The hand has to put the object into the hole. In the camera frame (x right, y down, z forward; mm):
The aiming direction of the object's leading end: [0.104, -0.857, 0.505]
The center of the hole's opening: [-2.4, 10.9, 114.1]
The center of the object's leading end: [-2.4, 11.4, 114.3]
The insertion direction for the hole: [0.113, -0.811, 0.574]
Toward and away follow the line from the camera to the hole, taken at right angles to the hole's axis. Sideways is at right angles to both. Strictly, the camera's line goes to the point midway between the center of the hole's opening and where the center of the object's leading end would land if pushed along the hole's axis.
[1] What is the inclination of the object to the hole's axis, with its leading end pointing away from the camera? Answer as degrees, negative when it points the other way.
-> -5

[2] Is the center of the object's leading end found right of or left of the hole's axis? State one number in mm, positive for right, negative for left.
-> 0.1

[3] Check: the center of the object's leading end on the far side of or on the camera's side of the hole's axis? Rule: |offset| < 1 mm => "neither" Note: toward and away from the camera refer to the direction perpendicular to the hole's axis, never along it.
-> neither

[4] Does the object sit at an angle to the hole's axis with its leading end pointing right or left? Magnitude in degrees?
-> Left, 1°
